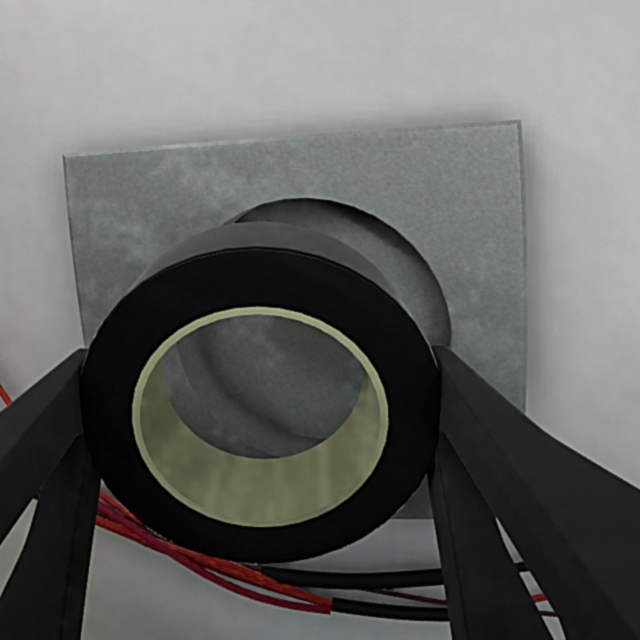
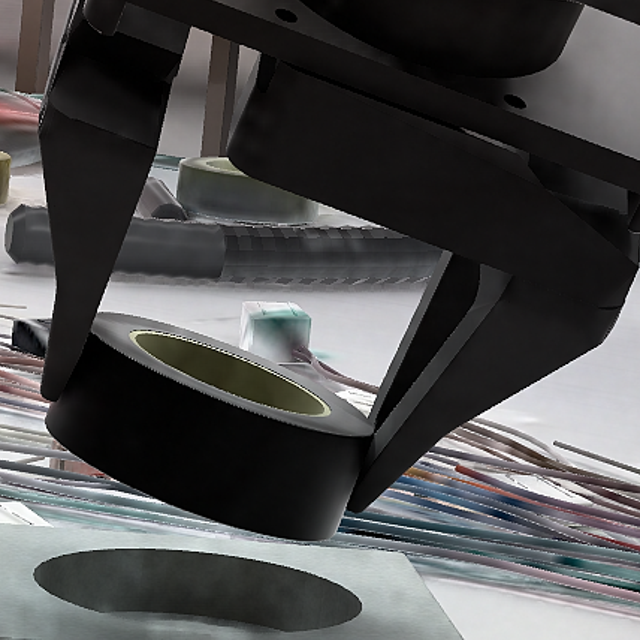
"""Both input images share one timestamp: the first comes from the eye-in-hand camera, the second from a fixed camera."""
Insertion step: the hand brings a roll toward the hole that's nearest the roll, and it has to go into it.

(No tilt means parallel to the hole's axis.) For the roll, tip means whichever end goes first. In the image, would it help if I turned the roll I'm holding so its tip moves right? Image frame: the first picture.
Yes

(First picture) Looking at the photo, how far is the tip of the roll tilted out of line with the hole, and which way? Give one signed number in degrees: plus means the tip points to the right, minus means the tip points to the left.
-15°

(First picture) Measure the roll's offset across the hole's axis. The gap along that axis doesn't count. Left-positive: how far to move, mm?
-4 mm
